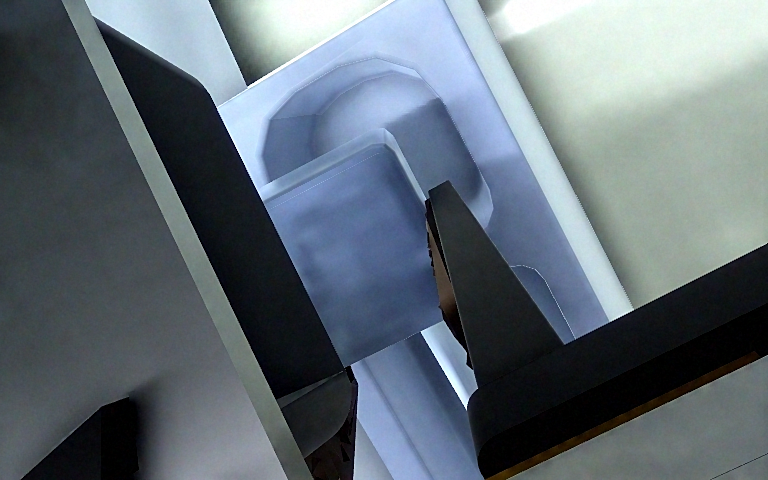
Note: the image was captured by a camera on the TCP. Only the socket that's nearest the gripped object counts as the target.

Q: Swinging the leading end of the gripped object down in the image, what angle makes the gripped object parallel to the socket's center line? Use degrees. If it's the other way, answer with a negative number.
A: 0
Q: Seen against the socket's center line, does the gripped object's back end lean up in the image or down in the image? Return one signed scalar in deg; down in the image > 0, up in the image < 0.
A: 0
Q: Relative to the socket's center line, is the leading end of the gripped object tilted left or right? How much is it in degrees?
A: Left, 12 degrees
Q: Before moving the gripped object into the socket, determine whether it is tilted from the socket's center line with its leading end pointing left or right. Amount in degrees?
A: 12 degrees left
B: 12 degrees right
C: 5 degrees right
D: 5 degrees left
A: A
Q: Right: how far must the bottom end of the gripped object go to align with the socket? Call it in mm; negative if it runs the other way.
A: 1.1
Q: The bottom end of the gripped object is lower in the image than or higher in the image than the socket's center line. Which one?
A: Lower
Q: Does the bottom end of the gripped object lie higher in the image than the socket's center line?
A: No
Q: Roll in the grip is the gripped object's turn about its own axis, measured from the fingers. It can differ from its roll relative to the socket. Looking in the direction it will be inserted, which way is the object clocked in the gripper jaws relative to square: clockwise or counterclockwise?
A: Clockwise
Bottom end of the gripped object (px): [359, 232]
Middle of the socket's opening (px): [372, 183]
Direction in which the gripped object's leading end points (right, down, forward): [-0.01, -0.30, 0.95]
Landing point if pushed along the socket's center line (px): [367, 223]
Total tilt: 12 degrees
